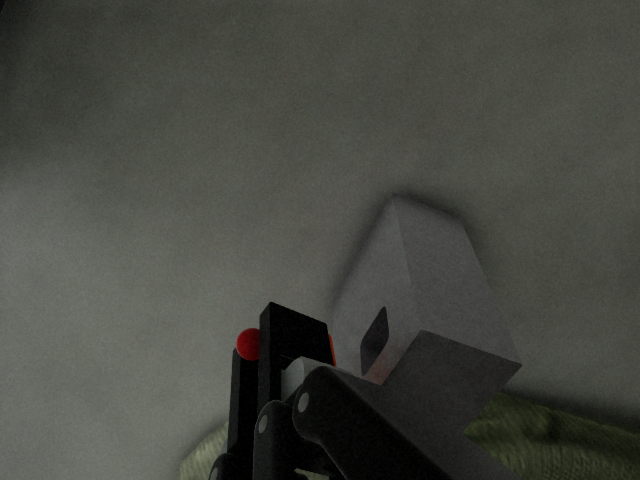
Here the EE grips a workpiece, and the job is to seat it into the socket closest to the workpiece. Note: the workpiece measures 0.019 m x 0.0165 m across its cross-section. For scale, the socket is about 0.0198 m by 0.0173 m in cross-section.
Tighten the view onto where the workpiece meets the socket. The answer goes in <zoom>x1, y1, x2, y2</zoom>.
<zoom>160, 220, 400, 460</zoom>
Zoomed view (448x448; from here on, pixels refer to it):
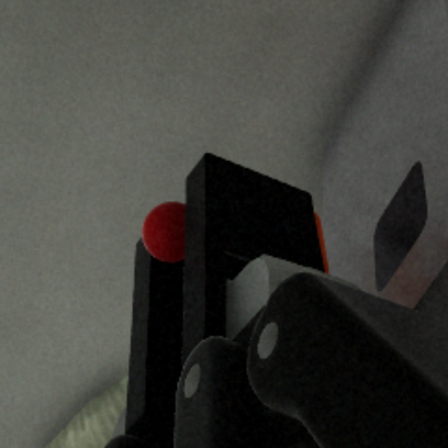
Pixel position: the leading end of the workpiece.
(302, 274)
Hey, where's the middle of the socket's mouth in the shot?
(399, 226)
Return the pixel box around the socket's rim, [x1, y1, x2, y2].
[372, 153, 429, 300]
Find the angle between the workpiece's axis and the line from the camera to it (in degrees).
61.3°
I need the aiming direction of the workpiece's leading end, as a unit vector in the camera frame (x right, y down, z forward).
[0.84, 0.38, 0.39]
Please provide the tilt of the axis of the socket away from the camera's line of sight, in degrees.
70.1°
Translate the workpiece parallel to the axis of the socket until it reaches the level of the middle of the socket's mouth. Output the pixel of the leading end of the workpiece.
(362, 294)
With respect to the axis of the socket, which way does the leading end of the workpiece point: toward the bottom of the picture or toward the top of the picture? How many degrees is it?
Down, 1.3°
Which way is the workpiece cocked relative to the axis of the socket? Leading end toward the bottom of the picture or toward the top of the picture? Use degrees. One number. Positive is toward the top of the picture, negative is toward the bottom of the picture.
-1.3
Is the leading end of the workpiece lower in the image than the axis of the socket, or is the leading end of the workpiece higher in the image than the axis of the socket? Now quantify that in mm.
Lower, 13.2 mm
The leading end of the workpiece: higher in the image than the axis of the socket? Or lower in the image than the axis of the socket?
Lower
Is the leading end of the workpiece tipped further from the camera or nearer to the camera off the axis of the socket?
Further
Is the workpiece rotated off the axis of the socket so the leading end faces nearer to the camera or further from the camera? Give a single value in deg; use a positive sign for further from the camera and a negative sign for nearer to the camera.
13.5
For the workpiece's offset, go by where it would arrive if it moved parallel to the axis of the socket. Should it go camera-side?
Yes.
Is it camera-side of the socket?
No.
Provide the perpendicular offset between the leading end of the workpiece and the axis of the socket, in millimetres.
15.6 mm
